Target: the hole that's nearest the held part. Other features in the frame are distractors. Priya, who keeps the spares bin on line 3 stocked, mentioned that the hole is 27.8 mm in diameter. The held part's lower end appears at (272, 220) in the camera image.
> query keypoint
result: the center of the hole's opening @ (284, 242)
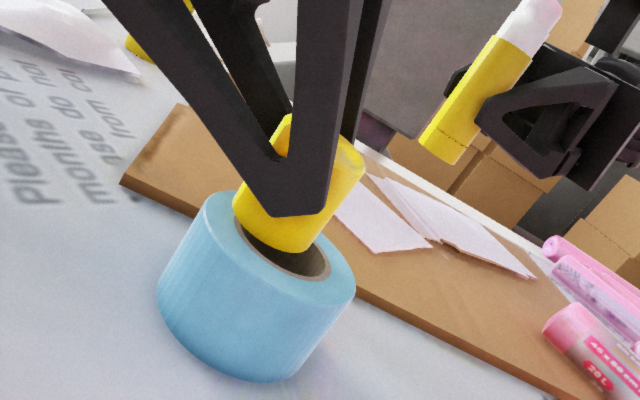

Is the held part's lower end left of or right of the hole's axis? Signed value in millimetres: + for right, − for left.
-6.2
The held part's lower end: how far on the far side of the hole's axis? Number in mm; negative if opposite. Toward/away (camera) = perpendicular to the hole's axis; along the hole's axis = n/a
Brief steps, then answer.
Bottom at (272, 220), hole at (284, 242)
Gap along the axis ≈ 2.6 mm
Pushed straight in, it lands at (268, 227)
Its miss has a component of 3.8 px farther from the camera
Scale that way ≈ 1.45 px/mm
Offset = 3.8 / 1.45 = 2.6 mm
So: 2.6
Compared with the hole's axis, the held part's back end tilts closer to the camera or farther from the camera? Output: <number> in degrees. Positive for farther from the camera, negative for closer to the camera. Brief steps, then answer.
Bottom at (272, 220)
10 mm back along its center line: (290, 194)
If it were straight, that would be at (290, 193)
The difference has a component of 1.1 px closer to the camera
At about 1.19 px/mm, that's 1.1 / 1.19 = 0.9 mm
Its back end leans asin(0.9 / 10) = 5° that way, so its bottom points farther from the camera
So: -5
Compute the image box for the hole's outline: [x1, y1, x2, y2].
[240, 211, 325, 276]
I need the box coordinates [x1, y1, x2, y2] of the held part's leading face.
[232, 191, 310, 253]
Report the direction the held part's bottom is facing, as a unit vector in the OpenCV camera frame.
[-0.54, 0.74, 0.39]
